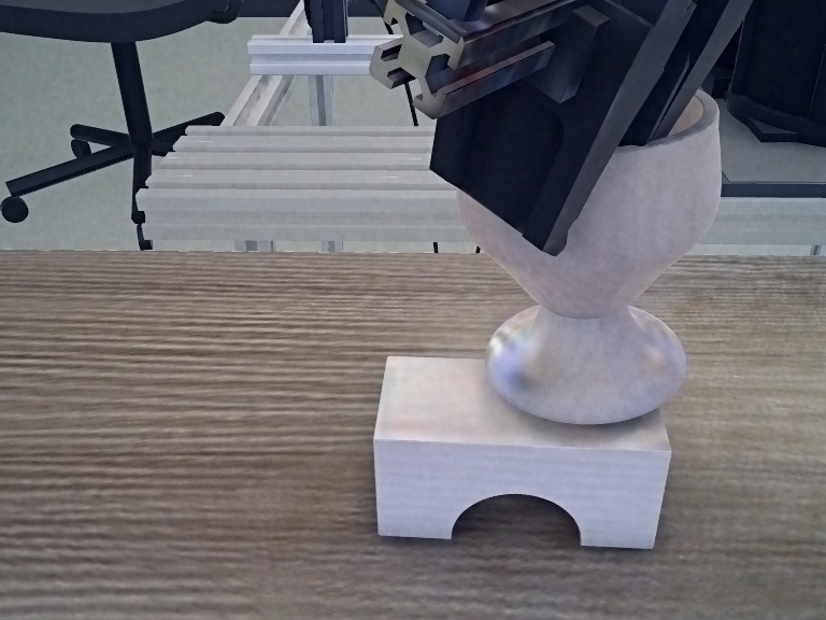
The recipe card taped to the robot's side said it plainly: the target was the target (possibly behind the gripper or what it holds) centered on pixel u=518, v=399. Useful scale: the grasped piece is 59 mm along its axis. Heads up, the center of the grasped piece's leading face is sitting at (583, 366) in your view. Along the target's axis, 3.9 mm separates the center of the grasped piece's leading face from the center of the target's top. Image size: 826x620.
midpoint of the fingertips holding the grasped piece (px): (520, 199)
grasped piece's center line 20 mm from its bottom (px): (583, 288)
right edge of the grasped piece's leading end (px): (684, 369)
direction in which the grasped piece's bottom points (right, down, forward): [0.09, 0.86, 0.51]
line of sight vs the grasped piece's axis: 55 degrees
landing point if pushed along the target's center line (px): (581, 380)
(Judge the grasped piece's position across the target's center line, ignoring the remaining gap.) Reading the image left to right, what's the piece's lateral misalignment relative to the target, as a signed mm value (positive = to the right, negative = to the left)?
+13.3 mm
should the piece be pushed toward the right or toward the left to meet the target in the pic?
toward the left
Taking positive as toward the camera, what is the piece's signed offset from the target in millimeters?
-9.3 mm
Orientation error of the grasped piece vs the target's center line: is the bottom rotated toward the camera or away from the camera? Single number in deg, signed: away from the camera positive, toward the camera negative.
-1
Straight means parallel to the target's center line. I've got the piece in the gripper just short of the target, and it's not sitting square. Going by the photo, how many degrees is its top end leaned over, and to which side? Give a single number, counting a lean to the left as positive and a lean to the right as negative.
5°
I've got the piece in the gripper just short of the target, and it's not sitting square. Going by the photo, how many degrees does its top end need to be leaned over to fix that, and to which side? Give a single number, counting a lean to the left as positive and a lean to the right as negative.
-5°
